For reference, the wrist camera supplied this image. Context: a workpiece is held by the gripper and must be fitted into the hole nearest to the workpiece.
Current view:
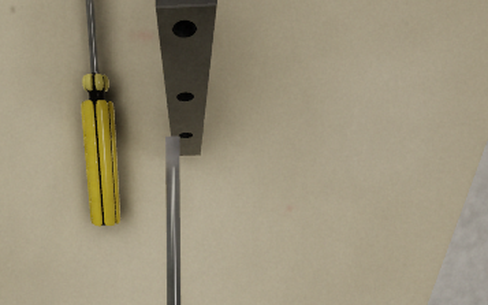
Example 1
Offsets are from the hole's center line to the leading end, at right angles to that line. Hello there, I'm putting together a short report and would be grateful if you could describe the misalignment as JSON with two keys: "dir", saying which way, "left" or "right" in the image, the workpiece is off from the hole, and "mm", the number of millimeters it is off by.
{"dir": "left", "mm": 4.9}
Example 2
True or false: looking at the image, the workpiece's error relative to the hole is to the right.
False
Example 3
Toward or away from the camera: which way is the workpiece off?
Toward the camera
